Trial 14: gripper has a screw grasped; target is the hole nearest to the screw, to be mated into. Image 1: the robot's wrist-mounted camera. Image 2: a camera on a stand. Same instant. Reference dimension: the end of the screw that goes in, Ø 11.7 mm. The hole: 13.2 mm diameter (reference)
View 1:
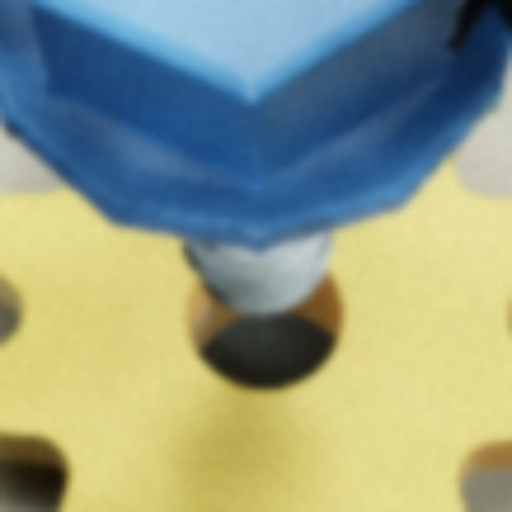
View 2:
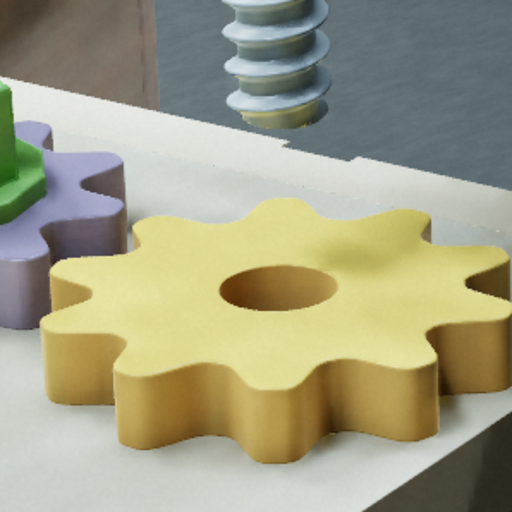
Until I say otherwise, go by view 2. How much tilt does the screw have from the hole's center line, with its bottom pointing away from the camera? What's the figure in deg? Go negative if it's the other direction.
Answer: 0.6
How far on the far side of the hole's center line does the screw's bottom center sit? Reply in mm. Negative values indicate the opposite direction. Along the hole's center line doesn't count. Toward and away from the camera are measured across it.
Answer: 1
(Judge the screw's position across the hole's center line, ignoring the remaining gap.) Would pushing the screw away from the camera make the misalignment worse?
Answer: Yes
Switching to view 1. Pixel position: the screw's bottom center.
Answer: (262, 252)
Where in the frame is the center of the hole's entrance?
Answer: (264, 313)
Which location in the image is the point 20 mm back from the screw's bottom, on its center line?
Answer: (258, 151)
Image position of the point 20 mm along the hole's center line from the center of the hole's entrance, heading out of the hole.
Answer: (261, 231)
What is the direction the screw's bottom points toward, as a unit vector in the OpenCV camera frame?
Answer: [0.04, 0.40, 0.92]
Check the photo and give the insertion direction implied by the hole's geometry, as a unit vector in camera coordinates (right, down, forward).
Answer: [0.04, 0.39, 0.92]
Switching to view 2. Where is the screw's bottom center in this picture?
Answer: (279, 114)
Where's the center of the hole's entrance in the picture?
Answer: (278, 287)
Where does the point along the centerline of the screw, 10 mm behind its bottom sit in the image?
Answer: (275, 28)
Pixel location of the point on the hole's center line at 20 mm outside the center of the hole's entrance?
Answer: (270, 119)
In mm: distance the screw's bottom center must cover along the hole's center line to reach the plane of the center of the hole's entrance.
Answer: 20 mm
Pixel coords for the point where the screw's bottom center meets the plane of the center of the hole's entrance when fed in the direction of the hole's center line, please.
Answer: (287, 281)
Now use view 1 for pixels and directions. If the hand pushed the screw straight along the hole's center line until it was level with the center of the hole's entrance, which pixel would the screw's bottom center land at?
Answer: (265, 333)
